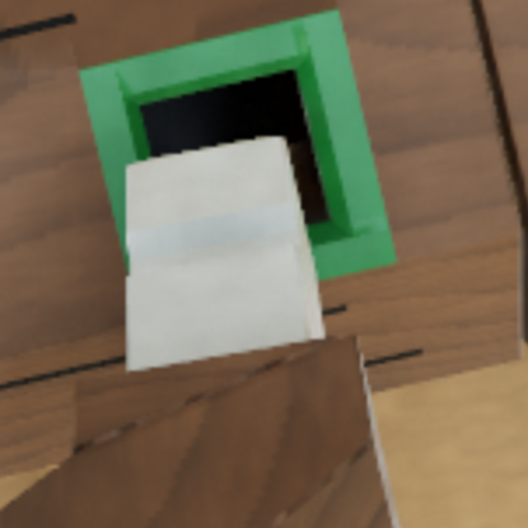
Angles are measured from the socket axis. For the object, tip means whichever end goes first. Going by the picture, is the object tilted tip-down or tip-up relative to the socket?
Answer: tip-up
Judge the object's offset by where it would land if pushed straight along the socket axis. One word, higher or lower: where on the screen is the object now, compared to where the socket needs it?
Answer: lower
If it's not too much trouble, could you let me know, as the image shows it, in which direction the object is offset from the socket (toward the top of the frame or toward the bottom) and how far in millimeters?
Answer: Toward the bottom of the frame, 0.8 mm
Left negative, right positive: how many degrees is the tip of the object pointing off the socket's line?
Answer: 3°
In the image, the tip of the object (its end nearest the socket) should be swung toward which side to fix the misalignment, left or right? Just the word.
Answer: left
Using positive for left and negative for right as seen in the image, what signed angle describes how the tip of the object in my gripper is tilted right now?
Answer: -3°
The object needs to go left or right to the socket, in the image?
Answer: Right
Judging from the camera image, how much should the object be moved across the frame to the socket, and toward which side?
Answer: 2.3 mm toward the right
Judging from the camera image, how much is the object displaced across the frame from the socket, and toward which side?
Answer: 2.3 mm toward the left
